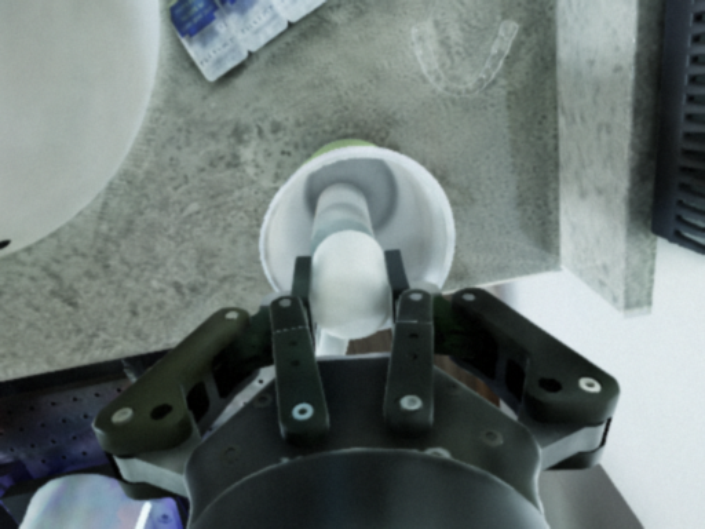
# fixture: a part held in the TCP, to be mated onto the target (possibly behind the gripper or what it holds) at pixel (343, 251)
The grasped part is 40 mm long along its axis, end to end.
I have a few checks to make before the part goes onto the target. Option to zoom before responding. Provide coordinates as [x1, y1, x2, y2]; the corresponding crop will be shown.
[260, 170, 430, 340]
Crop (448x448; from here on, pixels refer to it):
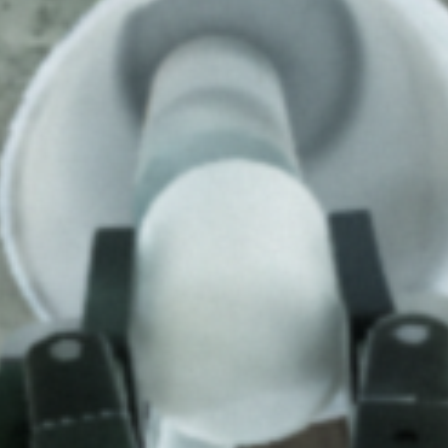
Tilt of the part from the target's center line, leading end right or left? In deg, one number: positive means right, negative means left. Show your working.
Leading end at [233, 245]
30 mm back along its center line: [239, 328]
If it were straight, that would be at [239, 318]
The difference has a component of 0.2 px right
At about 6.23 px/mm, that's 0.2 / 6.23 = 0.0 mm
Its back end leans asin(0.0 / 30) = 0° that way
=> 0
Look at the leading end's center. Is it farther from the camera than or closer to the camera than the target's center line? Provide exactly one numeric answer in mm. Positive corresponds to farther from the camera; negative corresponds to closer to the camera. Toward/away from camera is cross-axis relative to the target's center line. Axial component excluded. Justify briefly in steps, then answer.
Leading end at [233, 245], target at [220, 213]
Gap along the axis ≈ 17.8 mm
Pushed straight on, it lands at [231, 210]
Its miss has a component of 2.4 px closer to the camera
Scale that way ≈ 4.67 px/mm
Offset = 2.4 / 4.67 = 0.5 mm
=> -0.5
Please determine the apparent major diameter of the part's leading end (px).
188 px
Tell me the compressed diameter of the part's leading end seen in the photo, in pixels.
165 px
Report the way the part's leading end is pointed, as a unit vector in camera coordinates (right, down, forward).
[-0.04, -0.45, 0.89]
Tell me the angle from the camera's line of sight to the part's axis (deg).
26°
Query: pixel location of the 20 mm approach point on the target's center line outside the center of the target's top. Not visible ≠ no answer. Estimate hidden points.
[222, 253]
